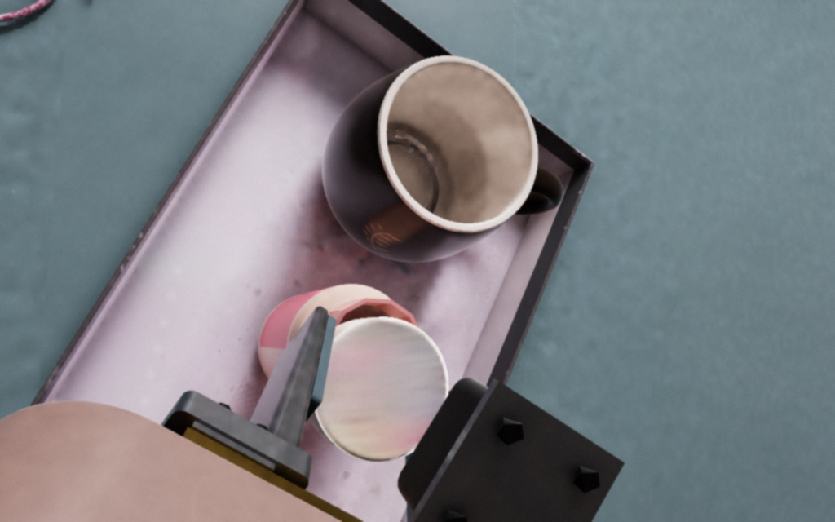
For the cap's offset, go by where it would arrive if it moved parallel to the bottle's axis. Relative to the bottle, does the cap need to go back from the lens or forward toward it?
Back from the lens, 5.7 mm.
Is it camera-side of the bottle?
Yes.
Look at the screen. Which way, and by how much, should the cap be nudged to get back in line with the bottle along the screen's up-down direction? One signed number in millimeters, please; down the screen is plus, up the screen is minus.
-11.1 mm
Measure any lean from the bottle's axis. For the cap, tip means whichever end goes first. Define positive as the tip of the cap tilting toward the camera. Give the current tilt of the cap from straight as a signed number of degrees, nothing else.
-2.2
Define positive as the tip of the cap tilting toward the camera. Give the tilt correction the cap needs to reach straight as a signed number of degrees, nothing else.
2.2
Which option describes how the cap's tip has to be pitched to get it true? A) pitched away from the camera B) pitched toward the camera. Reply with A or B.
B
